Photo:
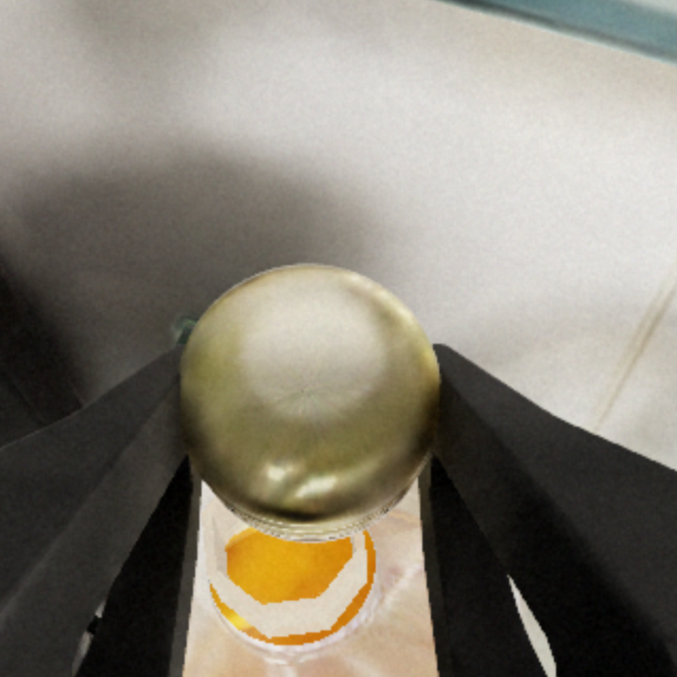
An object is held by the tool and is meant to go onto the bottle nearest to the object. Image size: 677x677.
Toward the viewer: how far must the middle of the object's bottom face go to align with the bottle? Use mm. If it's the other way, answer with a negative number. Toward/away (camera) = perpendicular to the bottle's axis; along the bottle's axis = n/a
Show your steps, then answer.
Lower end at [310, 424], bottle at [283, 531]
Gap along the axis ≈ 19.4 mm
Pushed straight on, it lands at [317, 481]
Its miss has a component of 43.6 px away from the viewer
Scale that way ≈ 6.81 px/mm
Offset = 43.6 / 6.81 = 6.4 mm
Answer: 6.4
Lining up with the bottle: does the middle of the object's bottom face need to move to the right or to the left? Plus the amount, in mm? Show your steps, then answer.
Lower end at [310, 424], bottle at [283, 531]
Gap along the axis ≈ 19.4 mm
Pushed straight on, it lands at [317, 481]
Its miss has a component of 41.9 px to the right
Scale that way ≈ 7.21 px/mm
Offset = 41.9 / 7.21 = 5.8 mm
Answer: left, 5.8 mm
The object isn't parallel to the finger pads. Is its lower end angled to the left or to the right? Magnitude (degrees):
0 degrees
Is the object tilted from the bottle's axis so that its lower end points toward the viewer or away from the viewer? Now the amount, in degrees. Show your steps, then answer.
Lower end at [310, 424]
10 mm back along its center line: [311, 408]
If it were straight, that would be at [306, 388]
The difference has a component of 20.3 px toward the viewer
At about 8.04 px/mm, that's 20.3 / 8.04 = 2.5 mm
Its rear end leans asin(2.5 / 10) = 14° that way, so its lower end points away from the viewer
Answer: away, 14 degrees
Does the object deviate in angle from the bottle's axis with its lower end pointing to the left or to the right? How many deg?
left, 1 degree
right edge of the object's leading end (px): [426, 404]
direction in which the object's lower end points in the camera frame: [0.00, 0.16, 0.99]
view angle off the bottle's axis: 18 degrees
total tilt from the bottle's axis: 15 degrees
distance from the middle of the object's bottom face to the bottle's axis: 8.6 mm
